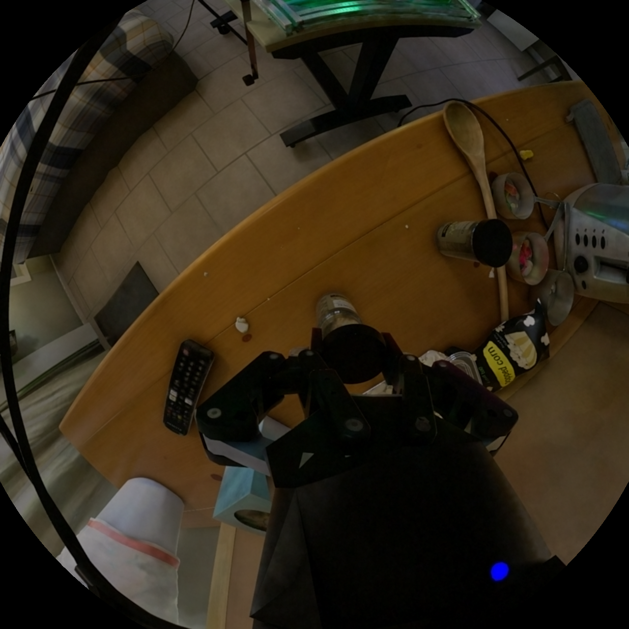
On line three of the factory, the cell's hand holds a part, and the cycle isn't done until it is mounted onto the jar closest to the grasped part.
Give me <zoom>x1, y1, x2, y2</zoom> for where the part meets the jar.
<zoom>300, 270, 430, 400</zoom>
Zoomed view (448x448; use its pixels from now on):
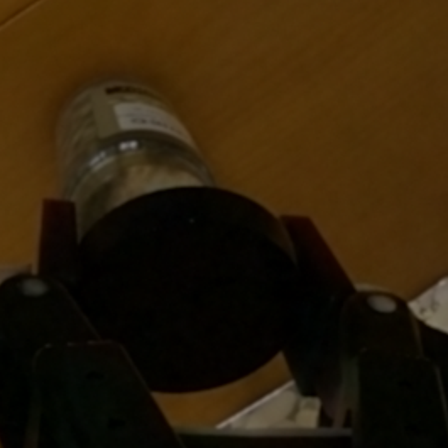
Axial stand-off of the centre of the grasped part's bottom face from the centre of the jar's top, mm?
31 mm
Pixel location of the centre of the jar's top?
(147, 240)
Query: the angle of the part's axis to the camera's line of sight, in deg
42°
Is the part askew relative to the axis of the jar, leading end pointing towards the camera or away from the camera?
Towards
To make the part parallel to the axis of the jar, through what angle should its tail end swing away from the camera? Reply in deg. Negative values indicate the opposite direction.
-13
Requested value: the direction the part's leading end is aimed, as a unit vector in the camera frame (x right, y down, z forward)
[0.03, -0.54, 0.84]
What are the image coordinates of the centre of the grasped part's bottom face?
(182, 278)
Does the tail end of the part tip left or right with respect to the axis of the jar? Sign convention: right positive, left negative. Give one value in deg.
-7
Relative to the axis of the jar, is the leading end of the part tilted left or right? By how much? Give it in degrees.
Right, 7°
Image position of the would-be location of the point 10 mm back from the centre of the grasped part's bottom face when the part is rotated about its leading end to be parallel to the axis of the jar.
(191, 302)
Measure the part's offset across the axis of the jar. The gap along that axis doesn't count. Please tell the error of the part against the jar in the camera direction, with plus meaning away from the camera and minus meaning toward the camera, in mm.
-4 mm
